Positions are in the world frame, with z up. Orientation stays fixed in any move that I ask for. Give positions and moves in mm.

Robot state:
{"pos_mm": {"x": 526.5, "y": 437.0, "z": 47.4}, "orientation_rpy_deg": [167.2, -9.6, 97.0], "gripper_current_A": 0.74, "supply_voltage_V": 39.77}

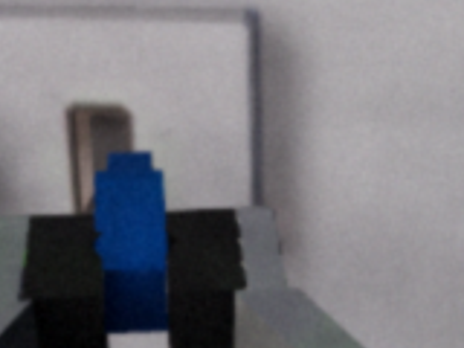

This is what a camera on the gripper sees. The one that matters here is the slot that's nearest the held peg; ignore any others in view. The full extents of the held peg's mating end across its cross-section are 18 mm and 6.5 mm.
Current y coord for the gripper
437.0 mm
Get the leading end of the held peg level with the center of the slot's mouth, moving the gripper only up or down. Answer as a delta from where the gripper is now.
{"x": 0.0, "y": 0.0, "z": -21.7}
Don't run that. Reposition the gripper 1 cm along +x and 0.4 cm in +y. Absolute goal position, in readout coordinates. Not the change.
{"x": 536.5, "y": 441.0, "z": 47.4}
